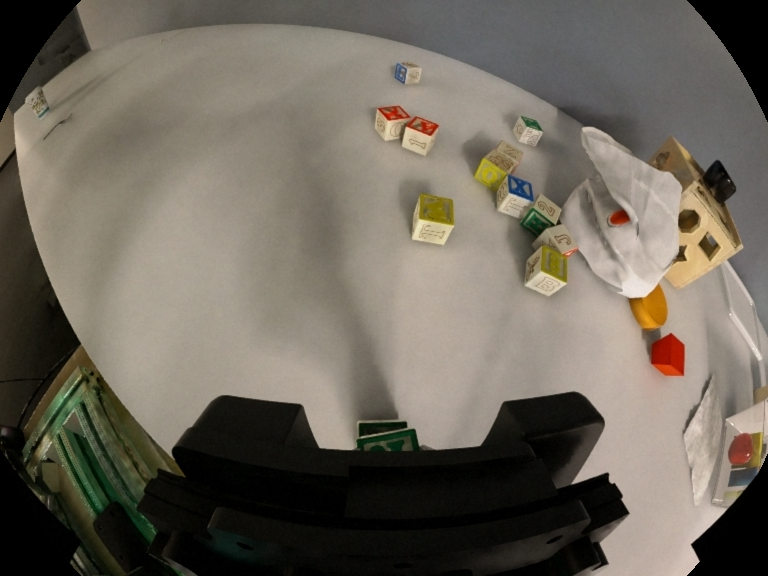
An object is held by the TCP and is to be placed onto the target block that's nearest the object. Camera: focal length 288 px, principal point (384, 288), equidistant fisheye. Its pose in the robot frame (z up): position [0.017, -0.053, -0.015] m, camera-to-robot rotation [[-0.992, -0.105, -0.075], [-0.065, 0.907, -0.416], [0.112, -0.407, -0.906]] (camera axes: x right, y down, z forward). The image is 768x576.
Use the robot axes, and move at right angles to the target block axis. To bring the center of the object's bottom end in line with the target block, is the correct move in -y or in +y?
-y
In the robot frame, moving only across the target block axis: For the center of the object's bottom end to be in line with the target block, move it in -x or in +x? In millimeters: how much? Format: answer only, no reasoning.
3.9 mm +x
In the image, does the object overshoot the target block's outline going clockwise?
No.
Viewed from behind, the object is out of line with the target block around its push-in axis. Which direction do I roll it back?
Clockwise
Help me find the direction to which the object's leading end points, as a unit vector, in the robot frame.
[-0.13, 0.04, -0.99]
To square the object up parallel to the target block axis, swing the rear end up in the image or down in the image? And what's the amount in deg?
Can't tell exactly from this view: somewhere between 13° up and 15° down. A closer look or another angle would help.
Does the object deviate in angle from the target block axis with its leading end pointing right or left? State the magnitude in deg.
Hard to tell from this view: somewhere between 18° left and 11° right. I'd look again from closer, or from another side.
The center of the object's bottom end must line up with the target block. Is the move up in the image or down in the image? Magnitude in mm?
5.8 mm up
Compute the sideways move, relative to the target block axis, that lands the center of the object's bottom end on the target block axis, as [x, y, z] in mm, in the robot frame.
[3.9, -5.6, 0.0]
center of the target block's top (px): (384, 446)
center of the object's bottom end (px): (390, 455)
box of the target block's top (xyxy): [358, 420, 409, 470]
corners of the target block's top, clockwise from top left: (358, 422), (407, 420), (409, 467), (359, 470)
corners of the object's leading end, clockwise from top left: (360, 436), (411, 427), (421, 474), (369, 483)
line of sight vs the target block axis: 10°
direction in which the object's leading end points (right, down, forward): [0.01, 0.45, 0.89]
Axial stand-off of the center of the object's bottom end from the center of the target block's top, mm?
Can't tell exactly from nearly end-on: about 0 to 14 mm. A look from the side would settle it.
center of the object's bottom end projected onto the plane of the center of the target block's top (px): (389, 455)
